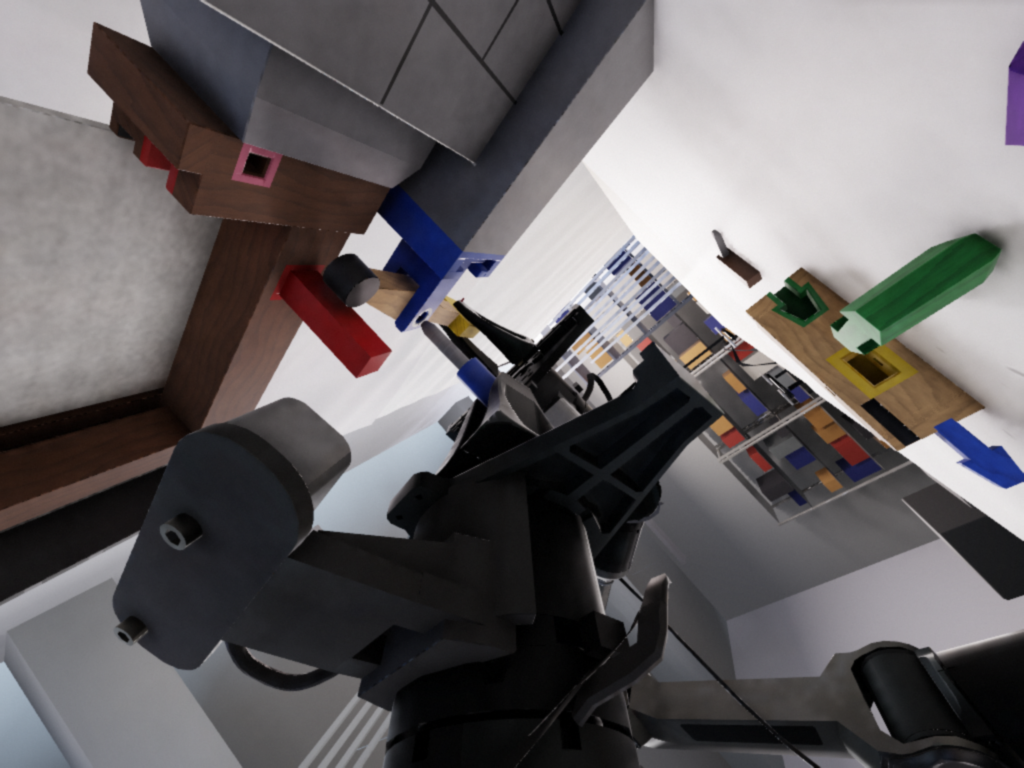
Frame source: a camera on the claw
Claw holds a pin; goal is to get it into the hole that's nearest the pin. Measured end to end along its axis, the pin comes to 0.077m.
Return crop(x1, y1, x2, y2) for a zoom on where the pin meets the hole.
crop(380, 280, 480, 380)
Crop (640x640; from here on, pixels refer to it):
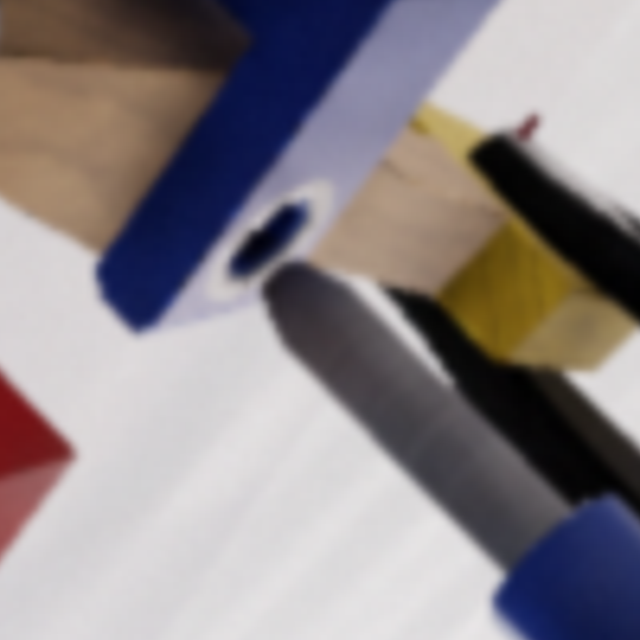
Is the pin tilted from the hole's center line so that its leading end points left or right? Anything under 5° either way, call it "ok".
ok
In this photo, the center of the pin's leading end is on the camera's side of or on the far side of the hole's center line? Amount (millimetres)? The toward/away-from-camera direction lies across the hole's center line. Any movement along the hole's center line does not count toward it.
camera's side, 7.3 mm
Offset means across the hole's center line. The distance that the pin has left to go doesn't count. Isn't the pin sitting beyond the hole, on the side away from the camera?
No
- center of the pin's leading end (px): (278, 275)
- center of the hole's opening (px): (270, 241)
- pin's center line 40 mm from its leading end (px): (596, 603)
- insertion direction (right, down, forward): [-0.70, -0.71, 0.04]
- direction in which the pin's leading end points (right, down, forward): [-0.70, -0.71, 0.09]
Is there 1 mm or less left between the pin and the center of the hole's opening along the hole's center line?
no
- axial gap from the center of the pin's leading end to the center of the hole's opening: 5.2 mm
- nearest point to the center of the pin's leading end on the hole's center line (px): (310, 282)
